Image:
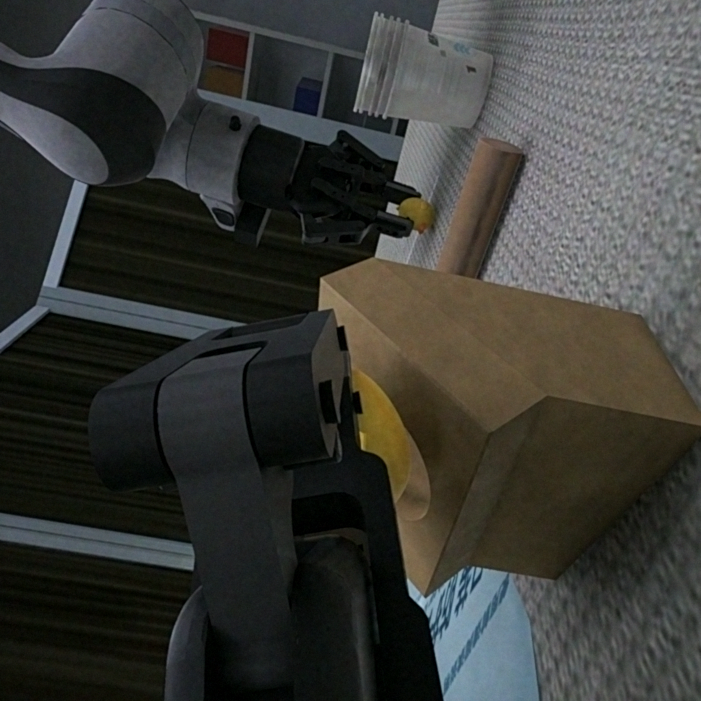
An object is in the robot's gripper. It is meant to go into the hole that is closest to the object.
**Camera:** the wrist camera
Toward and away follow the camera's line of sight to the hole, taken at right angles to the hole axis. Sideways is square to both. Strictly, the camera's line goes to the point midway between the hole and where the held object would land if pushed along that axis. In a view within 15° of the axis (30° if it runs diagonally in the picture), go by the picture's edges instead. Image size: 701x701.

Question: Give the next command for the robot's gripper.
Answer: Shift the object 10 mm down in the image and 23 mm farther from the camera. Then slide it straight in.
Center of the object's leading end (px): (371, 422)
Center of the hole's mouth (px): (379, 455)
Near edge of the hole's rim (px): (411, 437)
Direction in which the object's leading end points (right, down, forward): [0.79, -0.38, 0.48]
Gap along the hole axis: 8 mm
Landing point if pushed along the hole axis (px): (393, 410)
